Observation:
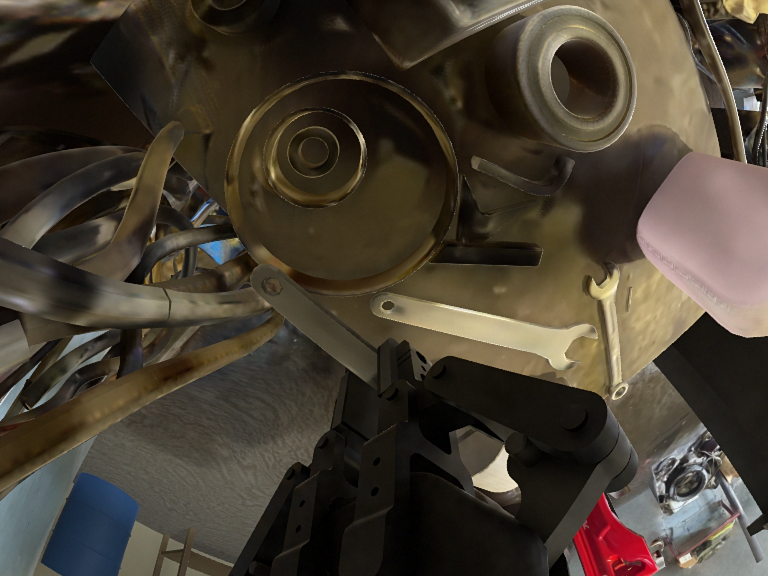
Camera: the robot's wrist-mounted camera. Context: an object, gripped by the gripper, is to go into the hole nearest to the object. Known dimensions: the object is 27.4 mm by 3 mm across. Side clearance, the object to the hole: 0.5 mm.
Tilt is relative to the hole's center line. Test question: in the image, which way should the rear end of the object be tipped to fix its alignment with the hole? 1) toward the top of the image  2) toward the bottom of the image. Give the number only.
2

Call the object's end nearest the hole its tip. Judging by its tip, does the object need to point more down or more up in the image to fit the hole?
up

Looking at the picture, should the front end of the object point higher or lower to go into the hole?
higher

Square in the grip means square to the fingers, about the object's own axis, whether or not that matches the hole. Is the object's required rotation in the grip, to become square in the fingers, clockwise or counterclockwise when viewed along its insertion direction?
Counterclockwise

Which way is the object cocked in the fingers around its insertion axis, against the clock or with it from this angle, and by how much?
With the clock, 6°

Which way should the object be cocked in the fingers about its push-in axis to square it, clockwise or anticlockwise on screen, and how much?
anticlockwise, 6°

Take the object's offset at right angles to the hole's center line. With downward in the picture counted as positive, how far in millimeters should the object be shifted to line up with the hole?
-2.0 mm

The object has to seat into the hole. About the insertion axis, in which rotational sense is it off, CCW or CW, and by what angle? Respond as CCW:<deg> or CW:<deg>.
CW:4

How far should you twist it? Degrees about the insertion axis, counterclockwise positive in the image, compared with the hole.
+4

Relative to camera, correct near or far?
Far

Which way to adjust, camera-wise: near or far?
Far.

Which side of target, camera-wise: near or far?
Near.
